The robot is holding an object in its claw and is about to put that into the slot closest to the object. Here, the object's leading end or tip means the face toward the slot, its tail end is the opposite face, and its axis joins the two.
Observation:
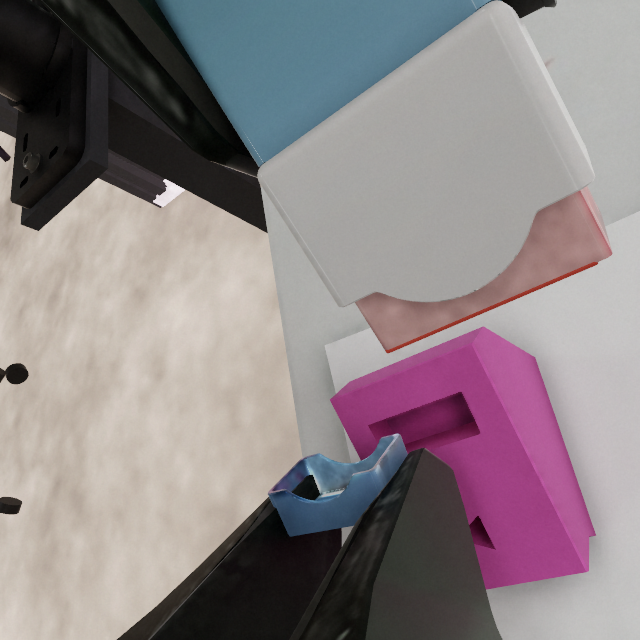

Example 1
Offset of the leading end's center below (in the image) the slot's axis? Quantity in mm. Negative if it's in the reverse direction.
0

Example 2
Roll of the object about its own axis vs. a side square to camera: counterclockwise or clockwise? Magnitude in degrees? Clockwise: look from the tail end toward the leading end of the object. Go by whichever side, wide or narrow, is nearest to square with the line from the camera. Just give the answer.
Clockwise, 32.7°

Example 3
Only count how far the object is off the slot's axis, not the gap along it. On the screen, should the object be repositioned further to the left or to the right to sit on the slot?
It should be repositioned further to the right.

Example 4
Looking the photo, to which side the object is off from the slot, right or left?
Left

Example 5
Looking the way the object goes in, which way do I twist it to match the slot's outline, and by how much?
Counterclockwise, 4.5°

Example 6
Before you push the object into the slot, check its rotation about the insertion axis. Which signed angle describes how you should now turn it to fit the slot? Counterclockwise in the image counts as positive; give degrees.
+4.5°

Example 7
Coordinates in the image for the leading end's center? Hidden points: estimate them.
(358, 466)

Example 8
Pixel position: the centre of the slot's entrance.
(422, 429)

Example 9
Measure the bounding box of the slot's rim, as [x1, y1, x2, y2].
[367, 391, 482, 463]

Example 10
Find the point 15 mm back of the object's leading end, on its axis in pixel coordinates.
(328, 505)

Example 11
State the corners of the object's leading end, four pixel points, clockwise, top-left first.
(302, 457), (401, 431), (420, 475), (319, 496)

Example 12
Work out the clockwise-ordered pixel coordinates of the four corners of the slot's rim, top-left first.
(367, 425), (461, 391), (482, 433), (387, 463)

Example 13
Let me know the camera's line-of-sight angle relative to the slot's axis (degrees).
29.0°

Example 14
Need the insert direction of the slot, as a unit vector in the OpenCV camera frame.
[0.42, -0.24, 0.88]

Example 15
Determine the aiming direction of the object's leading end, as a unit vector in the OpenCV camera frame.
[0.42, -0.24, 0.88]

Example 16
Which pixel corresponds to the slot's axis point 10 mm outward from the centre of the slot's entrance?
(410, 448)

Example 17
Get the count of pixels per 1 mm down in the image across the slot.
4.0

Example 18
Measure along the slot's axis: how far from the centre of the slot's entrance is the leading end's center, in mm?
21 mm

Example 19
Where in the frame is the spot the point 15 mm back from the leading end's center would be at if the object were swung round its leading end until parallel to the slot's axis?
(328, 505)

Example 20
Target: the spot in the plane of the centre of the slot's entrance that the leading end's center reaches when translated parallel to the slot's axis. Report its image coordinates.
(391, 423)

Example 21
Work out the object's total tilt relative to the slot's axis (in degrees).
0.3°
